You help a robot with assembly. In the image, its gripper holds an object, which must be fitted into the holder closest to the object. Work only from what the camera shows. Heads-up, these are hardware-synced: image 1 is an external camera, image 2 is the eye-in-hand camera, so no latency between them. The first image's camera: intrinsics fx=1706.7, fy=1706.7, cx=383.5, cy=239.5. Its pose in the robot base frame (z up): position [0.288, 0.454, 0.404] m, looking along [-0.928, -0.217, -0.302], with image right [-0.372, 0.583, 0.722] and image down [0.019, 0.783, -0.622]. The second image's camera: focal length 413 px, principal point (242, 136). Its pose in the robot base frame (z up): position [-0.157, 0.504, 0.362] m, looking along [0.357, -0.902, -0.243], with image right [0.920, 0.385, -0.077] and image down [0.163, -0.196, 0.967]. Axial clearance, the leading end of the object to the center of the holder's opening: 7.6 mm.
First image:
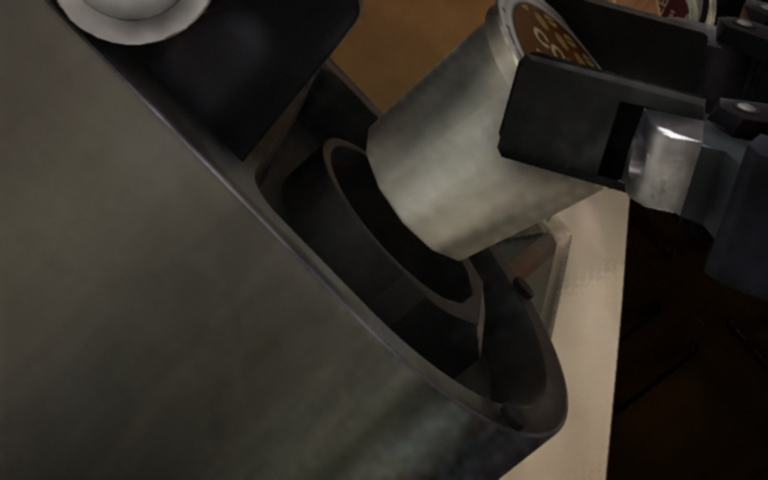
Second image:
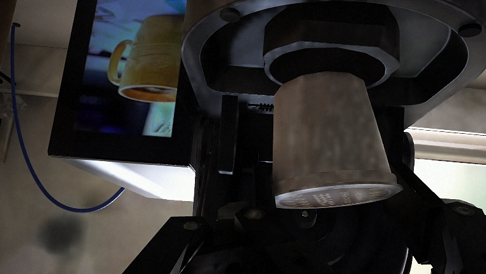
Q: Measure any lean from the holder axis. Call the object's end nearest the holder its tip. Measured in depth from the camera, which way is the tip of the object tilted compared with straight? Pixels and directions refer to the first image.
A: Away from the camera
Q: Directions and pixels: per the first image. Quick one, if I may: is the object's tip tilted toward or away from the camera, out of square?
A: Away
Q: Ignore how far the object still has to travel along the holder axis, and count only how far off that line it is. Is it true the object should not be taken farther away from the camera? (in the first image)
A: Yes
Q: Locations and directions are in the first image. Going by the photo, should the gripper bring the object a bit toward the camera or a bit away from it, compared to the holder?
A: A bit toward the camera, 2 mm.
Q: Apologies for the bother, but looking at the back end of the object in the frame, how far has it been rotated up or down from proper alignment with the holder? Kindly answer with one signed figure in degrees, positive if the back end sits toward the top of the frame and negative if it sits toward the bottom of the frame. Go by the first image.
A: -5.1°
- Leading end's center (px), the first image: (419, 192)
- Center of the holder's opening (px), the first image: (401, 224)
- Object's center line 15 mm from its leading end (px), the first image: (470, 156)
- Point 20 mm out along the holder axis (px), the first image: (467, 168)
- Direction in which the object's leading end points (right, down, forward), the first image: [-0.74, 0.52, 0.42]
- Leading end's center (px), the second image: (318, 90)
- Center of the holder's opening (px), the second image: (325, 71)
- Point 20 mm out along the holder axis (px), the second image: (324, 118)
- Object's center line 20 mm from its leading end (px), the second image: (325, 137)
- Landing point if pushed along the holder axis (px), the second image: (319, 73)
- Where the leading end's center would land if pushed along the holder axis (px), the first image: (395, 213)
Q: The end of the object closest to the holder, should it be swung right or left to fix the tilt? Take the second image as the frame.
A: It should be swung right.
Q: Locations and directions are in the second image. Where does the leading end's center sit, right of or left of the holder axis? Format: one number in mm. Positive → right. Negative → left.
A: -3
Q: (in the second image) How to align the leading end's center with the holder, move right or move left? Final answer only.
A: Right
